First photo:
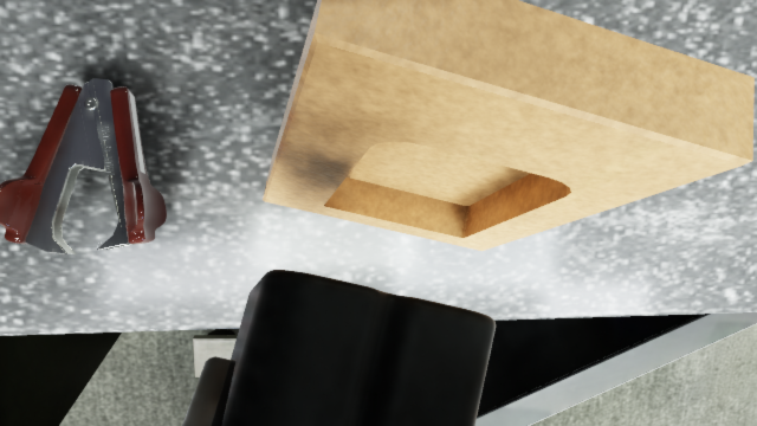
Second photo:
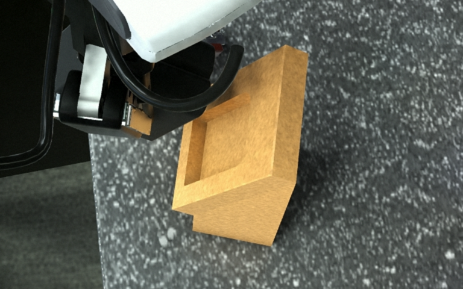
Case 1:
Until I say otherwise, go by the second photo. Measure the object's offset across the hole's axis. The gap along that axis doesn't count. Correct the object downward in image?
Yes

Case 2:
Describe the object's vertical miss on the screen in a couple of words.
Too far up

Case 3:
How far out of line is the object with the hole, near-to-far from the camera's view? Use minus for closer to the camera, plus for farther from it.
-2 mm

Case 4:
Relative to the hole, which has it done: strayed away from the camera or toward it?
toward
